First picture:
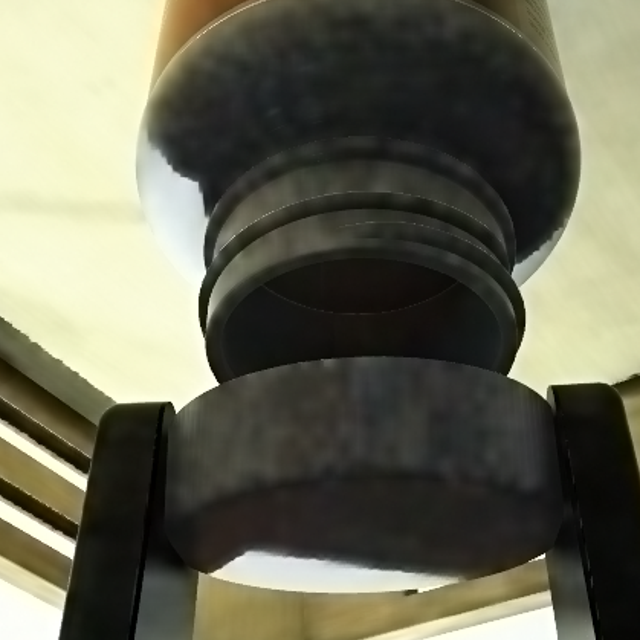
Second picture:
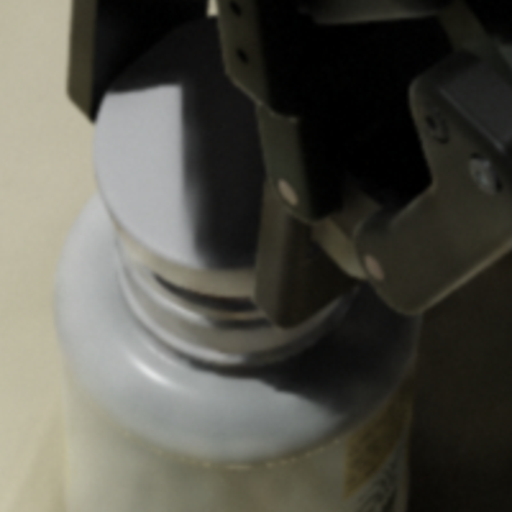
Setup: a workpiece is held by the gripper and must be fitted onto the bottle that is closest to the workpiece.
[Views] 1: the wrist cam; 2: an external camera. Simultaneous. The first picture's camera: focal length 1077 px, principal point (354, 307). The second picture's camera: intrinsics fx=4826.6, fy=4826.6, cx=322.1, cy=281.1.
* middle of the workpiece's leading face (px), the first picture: (362, 440)
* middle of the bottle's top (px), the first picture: (361, 355)
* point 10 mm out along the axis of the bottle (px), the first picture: (362, 429)
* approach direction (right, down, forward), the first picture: [-0.01, -0.76, 0.65]
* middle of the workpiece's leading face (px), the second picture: (240, 167)
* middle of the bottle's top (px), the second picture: (238, 207)
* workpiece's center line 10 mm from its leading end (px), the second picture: (229, 142)
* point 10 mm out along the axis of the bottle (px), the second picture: (238, 174)
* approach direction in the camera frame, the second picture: [-0.02, 0.47, 0.88]
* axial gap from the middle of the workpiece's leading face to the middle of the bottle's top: 12 mm
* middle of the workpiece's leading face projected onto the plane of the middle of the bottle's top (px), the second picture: (240, 206)
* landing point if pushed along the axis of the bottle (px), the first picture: (360, 353)
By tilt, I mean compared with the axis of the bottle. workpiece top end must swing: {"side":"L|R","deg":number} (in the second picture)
{"side":"R","deg":9}
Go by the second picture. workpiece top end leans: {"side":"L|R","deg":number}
{"side":"L","deg":9}
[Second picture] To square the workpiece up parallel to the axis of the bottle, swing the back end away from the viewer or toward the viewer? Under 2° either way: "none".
away
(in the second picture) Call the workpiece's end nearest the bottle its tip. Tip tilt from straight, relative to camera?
8° away from the camera.
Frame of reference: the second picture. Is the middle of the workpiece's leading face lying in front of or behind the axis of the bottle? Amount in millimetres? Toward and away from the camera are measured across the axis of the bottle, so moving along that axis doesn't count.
0 mm
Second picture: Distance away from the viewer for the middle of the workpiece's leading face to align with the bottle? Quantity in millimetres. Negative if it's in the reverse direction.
0
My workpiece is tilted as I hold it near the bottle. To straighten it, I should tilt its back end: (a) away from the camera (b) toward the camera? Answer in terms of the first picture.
b
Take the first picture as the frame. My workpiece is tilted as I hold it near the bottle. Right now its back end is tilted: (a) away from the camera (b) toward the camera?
a
